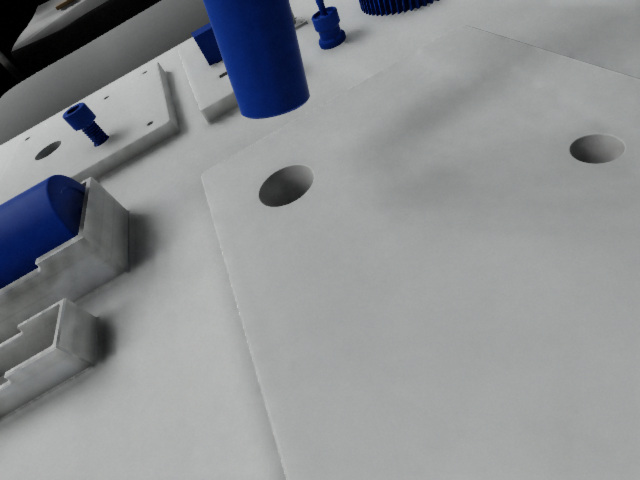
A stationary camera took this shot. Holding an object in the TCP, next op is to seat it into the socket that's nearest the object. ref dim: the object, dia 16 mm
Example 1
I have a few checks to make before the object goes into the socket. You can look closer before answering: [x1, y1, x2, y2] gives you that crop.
[180, 0, 530, 350]
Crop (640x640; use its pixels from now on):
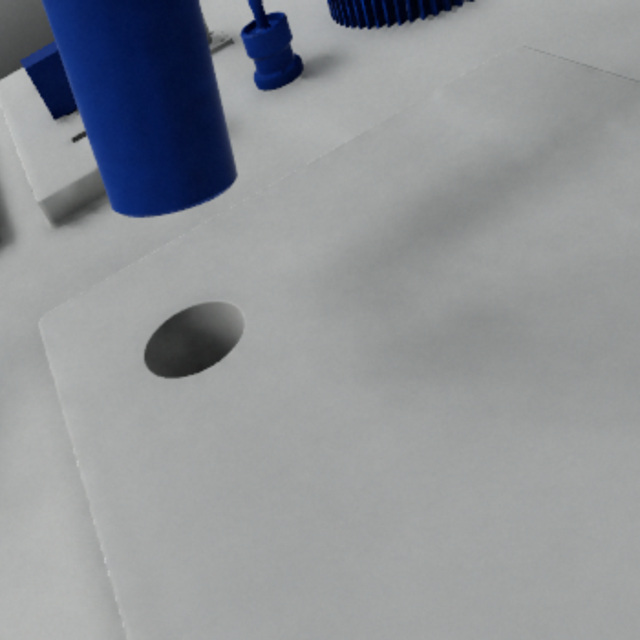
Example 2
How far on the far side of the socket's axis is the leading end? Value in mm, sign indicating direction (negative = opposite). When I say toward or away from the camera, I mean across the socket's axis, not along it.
-6.6
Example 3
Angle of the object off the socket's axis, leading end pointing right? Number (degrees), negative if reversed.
-11.3
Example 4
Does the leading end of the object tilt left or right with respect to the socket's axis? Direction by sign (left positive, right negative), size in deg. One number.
11.3
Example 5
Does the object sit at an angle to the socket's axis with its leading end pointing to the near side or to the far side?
near side
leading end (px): (175, 193)
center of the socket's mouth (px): (193, 337)
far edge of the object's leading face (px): (163, 178)
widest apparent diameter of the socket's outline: 108 px
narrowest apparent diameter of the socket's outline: 62 px
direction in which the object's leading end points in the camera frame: [0.21, 0.78, 0.59]
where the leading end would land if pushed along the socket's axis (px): (246, 338)
